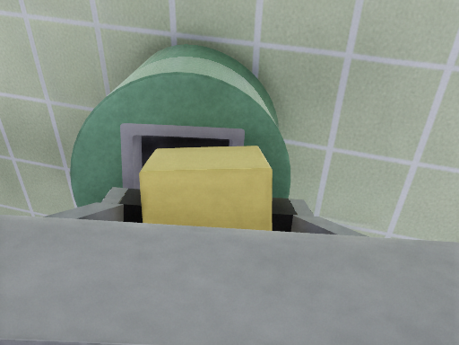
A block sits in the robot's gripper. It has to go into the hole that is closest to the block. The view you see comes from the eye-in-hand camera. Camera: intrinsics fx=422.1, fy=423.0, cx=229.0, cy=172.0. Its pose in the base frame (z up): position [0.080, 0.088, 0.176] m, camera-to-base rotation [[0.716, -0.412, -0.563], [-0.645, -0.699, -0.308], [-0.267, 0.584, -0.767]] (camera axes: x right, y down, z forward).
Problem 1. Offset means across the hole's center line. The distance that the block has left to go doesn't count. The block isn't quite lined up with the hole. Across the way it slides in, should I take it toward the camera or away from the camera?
away

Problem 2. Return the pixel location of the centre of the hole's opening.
(181, 184)

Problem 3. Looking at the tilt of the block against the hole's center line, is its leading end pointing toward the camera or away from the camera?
Away

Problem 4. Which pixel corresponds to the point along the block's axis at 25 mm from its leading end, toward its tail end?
(210, 222)

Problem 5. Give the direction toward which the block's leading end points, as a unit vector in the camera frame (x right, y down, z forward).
[-0.06, -0.22, 0.97]

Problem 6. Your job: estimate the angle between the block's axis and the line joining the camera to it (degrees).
16°

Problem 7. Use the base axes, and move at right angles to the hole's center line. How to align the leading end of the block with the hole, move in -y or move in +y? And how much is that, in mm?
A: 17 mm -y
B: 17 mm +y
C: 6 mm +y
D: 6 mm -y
C

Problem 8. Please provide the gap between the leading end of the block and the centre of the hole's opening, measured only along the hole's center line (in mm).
13 mm

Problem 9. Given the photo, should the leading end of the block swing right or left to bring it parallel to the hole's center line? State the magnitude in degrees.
0°

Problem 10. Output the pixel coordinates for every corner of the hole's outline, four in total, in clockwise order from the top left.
(132, 134), (232, 139), (226, 228), (134, 225)

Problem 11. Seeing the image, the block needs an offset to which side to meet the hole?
The left

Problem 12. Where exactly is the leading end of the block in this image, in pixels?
(208, 197)

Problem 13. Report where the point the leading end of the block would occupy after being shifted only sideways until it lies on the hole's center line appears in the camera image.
(179, 199)

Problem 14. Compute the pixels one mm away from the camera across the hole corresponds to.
2.5

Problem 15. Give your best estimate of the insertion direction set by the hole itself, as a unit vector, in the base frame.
[-0.40, 0.00, -0.92]

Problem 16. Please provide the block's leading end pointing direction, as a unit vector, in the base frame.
[-0.50, -0.10, -0.86]

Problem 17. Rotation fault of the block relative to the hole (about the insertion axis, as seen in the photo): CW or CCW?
CCW

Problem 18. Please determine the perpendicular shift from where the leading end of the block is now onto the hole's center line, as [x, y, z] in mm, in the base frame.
[-7.1, 6.0, 3.1]
